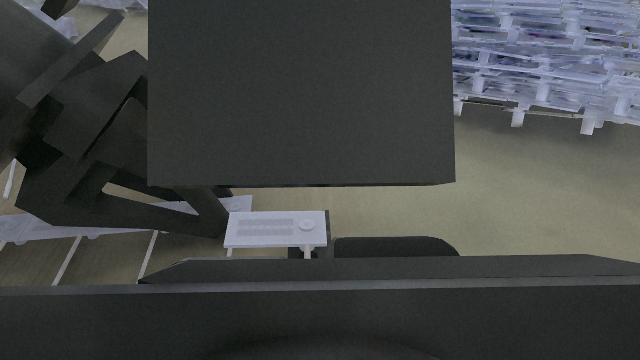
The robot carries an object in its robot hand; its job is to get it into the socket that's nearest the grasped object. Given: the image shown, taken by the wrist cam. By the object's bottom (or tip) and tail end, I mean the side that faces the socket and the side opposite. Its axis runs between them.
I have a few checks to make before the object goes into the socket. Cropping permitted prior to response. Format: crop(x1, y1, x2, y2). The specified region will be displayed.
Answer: crop(260, 210, 360, 310)
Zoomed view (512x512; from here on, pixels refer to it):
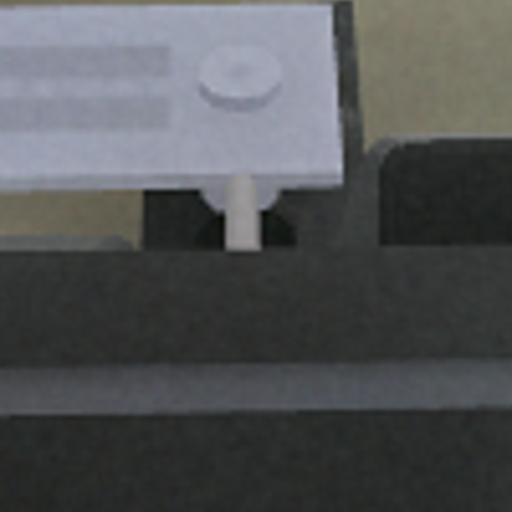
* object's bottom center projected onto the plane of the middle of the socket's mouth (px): [244, 218]
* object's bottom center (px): [240, 189]
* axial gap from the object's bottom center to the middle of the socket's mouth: 3.1 mm
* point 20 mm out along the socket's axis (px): [218, 42]
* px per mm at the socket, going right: 12.8
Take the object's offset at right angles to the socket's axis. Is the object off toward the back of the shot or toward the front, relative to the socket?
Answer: Toward the back
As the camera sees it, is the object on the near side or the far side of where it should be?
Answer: the far side
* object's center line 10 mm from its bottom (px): [239, 90]
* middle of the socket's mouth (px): [244, 243]
